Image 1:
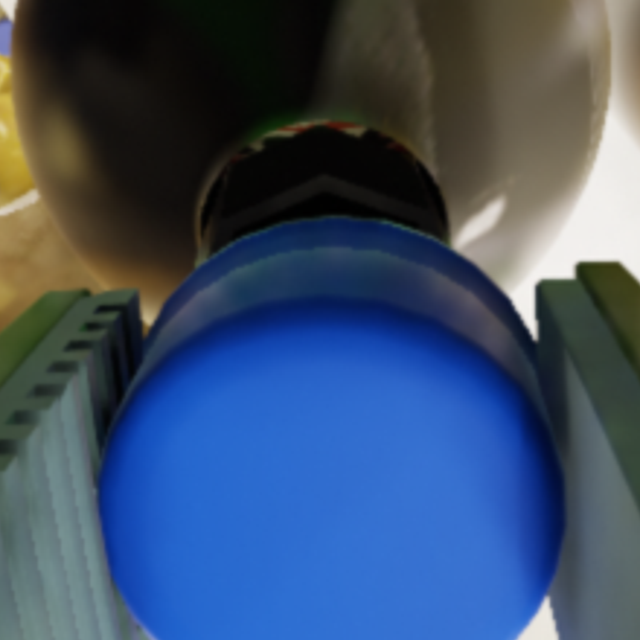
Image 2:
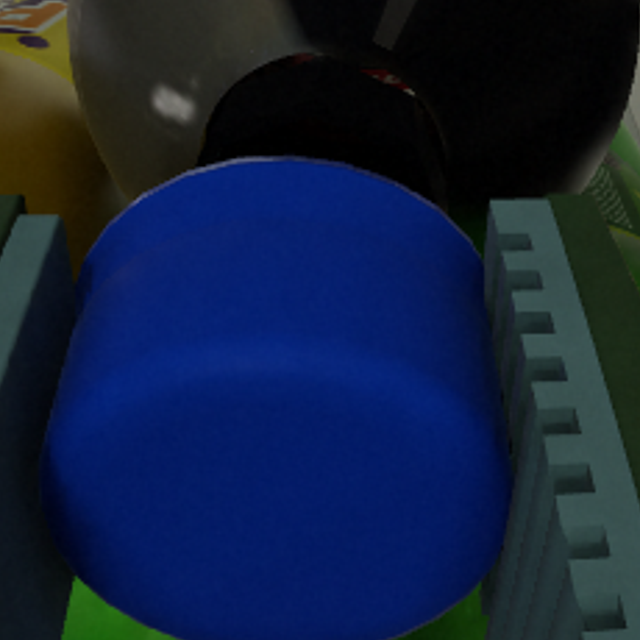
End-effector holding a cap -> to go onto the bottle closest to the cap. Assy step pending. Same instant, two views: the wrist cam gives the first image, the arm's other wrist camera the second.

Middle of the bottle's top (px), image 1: (329,309)
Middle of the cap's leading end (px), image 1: (339,423)
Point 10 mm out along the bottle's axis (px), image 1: (333,363)
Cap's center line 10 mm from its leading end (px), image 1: (334,479)
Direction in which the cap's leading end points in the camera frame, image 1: [-0.02, -0.33, 0.94]
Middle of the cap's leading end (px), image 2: (284,342)
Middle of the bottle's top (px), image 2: (308,234)
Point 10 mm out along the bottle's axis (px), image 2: (297,286)
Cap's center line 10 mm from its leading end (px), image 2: (279,439)
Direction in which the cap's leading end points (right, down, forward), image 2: [0.03, -0.52, 0.85]
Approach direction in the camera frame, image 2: [0.10, -0.36, 0.93]
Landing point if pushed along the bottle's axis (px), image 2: (307,234)
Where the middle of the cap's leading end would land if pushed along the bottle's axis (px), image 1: (329,310)

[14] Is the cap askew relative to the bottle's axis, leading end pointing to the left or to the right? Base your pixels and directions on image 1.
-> Right

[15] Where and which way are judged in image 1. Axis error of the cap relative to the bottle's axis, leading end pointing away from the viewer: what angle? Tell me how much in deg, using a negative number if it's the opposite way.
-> 10

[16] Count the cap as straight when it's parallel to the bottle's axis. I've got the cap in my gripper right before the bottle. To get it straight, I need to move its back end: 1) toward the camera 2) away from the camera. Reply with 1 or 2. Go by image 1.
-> 2

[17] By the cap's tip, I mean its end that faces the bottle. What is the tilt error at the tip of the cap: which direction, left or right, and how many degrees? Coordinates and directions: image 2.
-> Left, 6°

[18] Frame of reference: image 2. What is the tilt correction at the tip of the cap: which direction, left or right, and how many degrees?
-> Right, 6°

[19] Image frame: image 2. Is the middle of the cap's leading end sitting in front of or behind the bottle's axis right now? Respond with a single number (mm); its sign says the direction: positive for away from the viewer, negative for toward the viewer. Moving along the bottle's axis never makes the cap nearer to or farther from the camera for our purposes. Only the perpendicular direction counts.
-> 0.0

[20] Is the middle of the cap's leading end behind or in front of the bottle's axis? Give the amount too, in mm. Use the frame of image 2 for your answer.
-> 0.0 mm
